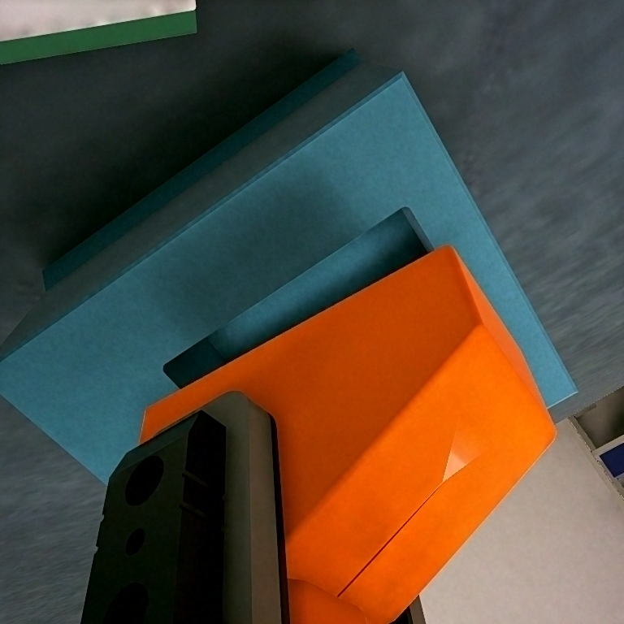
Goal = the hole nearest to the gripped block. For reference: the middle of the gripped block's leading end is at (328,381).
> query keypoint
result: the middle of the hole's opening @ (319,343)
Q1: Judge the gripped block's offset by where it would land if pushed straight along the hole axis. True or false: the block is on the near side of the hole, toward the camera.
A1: True
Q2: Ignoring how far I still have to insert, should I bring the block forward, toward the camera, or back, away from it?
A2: I should bring it back.
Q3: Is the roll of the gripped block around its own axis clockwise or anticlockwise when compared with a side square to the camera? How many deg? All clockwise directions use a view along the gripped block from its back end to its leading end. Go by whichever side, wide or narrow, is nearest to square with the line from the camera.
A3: Anticlockwise, 30°
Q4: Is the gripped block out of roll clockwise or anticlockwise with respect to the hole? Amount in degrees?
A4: Anticlockwise, 2°
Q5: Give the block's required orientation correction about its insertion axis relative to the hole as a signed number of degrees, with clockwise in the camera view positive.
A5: 2°
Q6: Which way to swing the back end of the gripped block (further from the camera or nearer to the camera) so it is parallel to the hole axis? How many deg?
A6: Nearer, 16°
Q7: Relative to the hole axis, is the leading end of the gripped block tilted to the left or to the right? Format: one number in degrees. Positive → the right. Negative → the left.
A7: 4
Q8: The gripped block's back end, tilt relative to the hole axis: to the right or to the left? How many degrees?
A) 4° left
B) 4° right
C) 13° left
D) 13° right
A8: A
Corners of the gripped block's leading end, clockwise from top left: (141,408), (448,239), (523,352), (247,476)
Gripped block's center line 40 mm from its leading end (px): (351,613)
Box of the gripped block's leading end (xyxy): [141, 239, 523, 476]
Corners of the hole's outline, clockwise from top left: (159,367), (407,204), (477,319), (246,458)
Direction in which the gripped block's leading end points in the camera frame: [-0.06, -0.68, 0.73]
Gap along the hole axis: 25.3 mm
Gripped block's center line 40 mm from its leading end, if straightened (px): (364,561)
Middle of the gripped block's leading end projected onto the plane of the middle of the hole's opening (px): (316,319)
